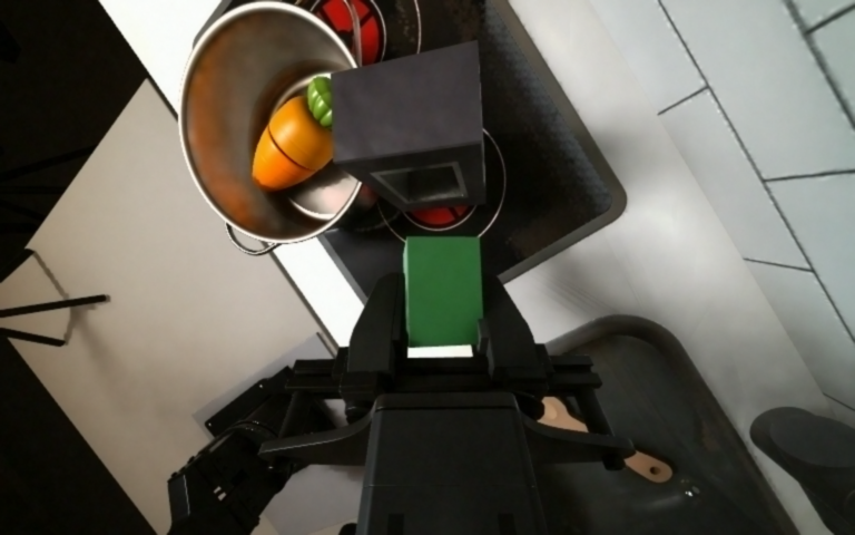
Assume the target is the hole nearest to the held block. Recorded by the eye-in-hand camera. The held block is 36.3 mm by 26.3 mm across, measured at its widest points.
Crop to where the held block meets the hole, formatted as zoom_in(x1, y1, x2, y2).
zoom_in(300, 110, 590, 400)
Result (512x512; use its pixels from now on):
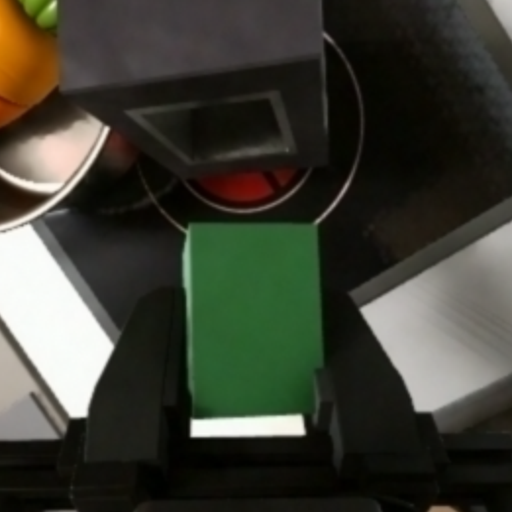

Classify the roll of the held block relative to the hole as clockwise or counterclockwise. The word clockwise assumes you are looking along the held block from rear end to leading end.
clockwise

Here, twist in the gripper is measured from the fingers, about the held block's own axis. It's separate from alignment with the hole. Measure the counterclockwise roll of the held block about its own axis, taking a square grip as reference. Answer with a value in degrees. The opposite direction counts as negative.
-8

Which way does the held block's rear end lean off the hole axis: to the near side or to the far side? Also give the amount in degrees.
near side, 5°

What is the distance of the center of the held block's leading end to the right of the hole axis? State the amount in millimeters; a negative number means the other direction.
3

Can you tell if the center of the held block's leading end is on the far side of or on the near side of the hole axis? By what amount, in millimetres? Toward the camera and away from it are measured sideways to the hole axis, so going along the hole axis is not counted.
near side, 1 mm

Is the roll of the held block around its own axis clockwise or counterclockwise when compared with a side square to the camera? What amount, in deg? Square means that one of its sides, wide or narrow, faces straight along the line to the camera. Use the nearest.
clockwise, 9°

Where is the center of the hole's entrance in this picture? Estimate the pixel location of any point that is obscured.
(223, 135)

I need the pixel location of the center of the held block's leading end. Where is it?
(240, 240)

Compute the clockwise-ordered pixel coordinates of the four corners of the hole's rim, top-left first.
(139, 114), (269, 98), (288, 151), (192, 161)

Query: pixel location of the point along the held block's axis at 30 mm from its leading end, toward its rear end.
(244, 368)

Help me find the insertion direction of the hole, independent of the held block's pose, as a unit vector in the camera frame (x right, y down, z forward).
[-0.04, -1.00, 0.03]

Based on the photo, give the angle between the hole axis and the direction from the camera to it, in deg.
72°

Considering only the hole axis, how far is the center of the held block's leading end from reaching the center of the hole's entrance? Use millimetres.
25 mm

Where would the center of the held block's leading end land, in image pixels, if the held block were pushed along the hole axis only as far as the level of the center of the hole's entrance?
(236, 134)

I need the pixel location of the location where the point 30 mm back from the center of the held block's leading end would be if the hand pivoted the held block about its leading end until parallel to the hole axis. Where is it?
(245, 367)
